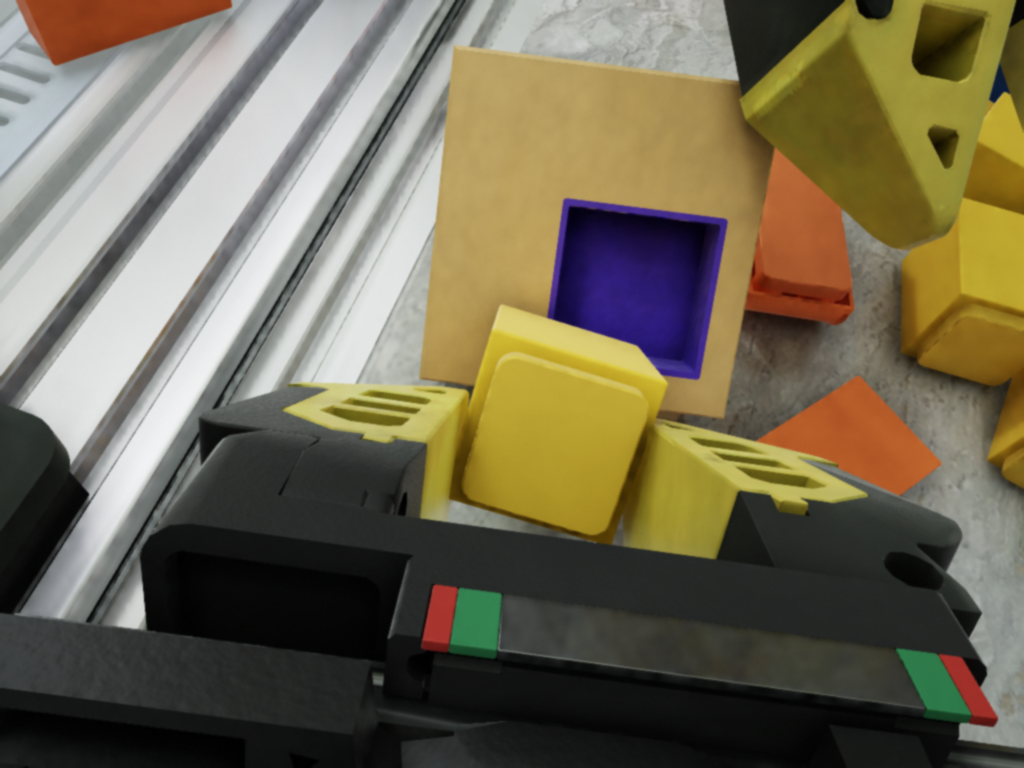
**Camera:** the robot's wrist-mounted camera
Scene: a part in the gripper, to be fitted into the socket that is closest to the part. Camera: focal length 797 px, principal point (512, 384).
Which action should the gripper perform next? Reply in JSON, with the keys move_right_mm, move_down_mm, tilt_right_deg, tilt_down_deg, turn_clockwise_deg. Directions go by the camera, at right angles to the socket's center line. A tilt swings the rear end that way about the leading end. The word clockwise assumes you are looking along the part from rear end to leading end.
{"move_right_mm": 18.3, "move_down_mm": -22.4, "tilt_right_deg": -1, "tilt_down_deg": 0, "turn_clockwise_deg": -10}

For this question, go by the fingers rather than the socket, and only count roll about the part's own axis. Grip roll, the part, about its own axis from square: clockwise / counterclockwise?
clockwise
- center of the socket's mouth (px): (632, 290)
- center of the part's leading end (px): (548, 392)
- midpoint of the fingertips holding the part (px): (543, 430)
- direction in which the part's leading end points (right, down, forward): [0.02, -0.21, 0.98]
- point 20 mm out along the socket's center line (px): (644, 300)

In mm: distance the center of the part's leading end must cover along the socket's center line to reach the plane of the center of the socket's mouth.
Hard to tell from nearly end-on: about 0 to 5 mm. A look from the side would help.
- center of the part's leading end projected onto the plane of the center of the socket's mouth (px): (548, 390)
